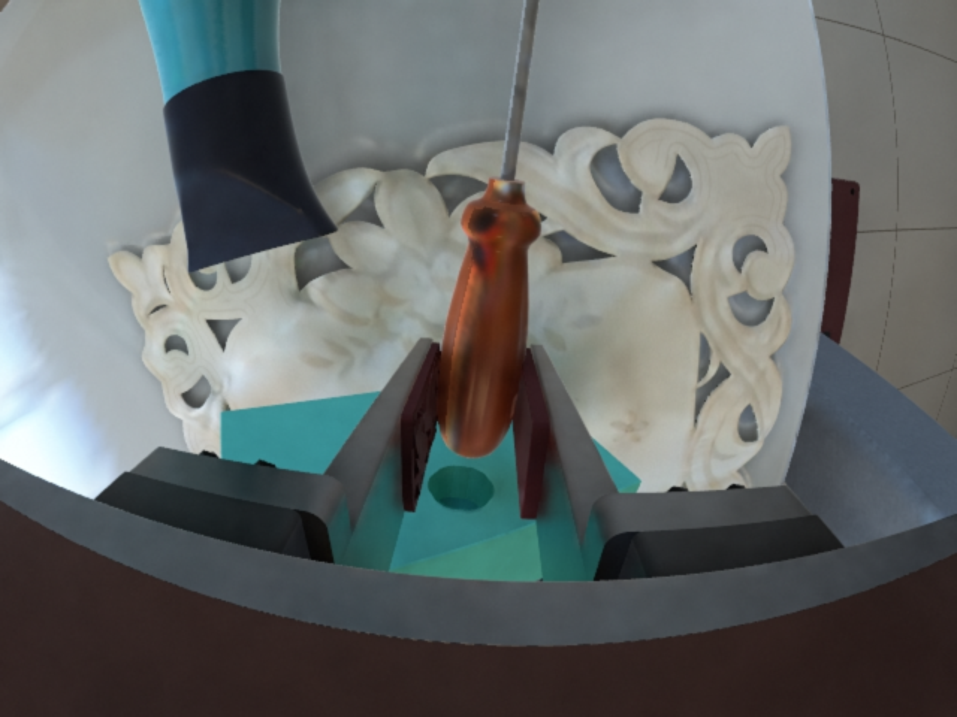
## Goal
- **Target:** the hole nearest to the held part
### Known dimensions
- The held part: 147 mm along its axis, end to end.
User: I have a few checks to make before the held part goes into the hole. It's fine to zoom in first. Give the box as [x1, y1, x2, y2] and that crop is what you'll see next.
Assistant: [140, 157, 700, 717]
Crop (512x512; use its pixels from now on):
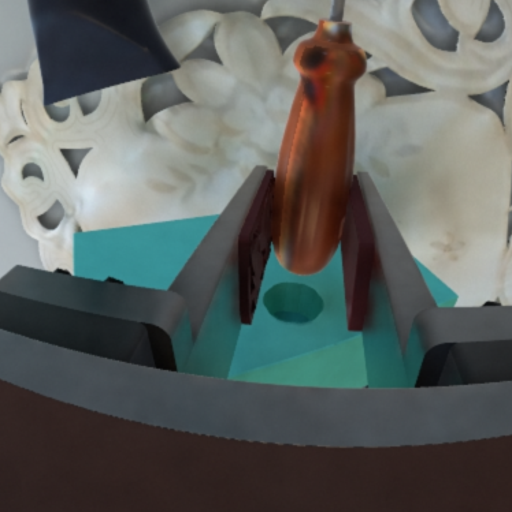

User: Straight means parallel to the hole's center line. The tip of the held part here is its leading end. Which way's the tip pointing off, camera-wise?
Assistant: Away from the camera.

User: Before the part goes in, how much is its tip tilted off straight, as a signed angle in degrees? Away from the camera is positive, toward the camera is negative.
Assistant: +4°

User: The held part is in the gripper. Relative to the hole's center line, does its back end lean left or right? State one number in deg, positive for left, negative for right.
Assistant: 1

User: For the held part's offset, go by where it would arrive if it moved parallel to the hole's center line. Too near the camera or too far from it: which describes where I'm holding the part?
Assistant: Too near the camera.

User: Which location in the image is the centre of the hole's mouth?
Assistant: (293, 301)

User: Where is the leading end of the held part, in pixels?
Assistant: (301, 264)

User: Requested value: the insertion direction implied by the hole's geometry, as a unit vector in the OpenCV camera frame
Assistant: [-0.14, 0.89, 0.43]

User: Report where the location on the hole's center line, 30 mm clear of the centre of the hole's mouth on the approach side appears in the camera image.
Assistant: (304, 232)

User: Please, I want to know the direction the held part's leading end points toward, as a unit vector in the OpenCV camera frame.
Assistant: [-0.12, 0.86, 0.50]

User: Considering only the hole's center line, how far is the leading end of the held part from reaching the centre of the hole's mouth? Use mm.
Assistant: 25.8 mm

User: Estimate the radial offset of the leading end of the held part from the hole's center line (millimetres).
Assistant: 11.1 mm
